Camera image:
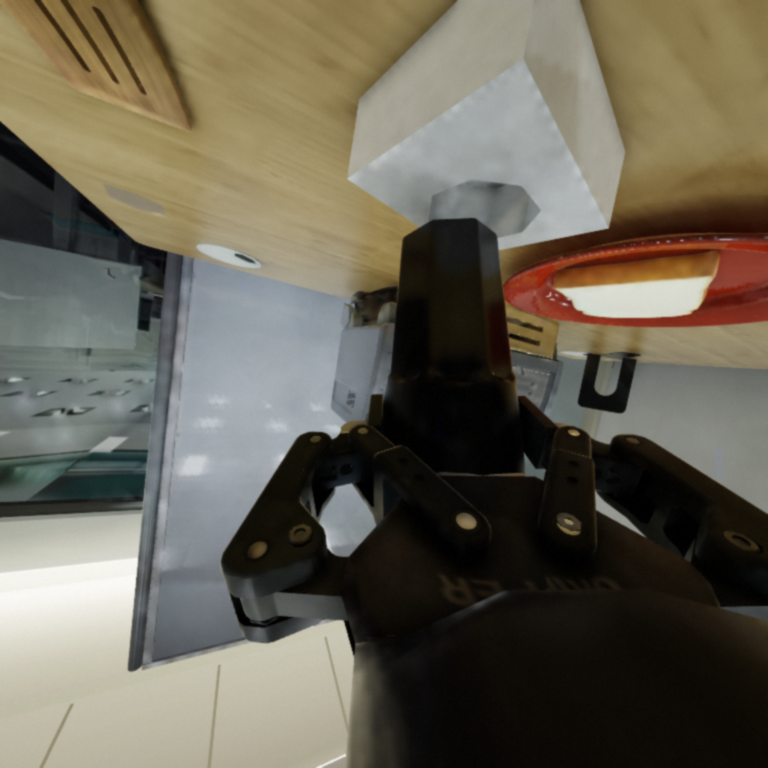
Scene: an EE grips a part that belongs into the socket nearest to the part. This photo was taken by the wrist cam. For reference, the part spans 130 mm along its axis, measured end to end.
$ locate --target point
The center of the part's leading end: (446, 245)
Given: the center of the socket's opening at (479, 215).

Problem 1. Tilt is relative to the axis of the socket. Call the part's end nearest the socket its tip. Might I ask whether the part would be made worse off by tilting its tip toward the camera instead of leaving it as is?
No

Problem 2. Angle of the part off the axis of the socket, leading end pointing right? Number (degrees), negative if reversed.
-10

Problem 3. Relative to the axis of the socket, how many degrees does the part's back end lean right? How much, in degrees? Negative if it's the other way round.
+10

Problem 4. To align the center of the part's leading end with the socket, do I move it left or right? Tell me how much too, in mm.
right, 15.1 mm

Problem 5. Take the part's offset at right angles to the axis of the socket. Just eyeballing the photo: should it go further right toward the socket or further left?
It should go further right.

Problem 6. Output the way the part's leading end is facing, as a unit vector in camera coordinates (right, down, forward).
[0.01, -1.00, 0.06]

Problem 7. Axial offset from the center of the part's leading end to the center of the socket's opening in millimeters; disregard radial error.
17.4 mm

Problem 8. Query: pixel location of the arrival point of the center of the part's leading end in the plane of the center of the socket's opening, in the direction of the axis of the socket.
(452, 213)
